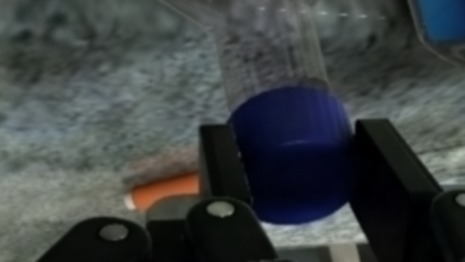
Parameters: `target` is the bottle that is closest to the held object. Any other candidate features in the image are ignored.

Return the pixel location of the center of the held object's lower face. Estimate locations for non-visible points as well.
(285, 135)
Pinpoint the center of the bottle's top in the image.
(277, 98)
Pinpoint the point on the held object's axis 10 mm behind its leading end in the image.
(291, 164)
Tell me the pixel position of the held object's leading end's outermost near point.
(275, 88)
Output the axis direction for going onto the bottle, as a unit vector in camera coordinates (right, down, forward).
[-0.15, -0.94, 0.32]
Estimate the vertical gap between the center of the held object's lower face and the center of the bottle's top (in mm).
10.6
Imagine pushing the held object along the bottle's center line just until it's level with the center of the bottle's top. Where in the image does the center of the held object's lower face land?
(277, 95)
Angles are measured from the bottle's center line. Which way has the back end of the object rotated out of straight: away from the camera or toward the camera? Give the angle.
Toward the camera, 28°
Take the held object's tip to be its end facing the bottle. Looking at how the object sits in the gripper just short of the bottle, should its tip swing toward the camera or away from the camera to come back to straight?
Its tip should swing 28° toward the camera.
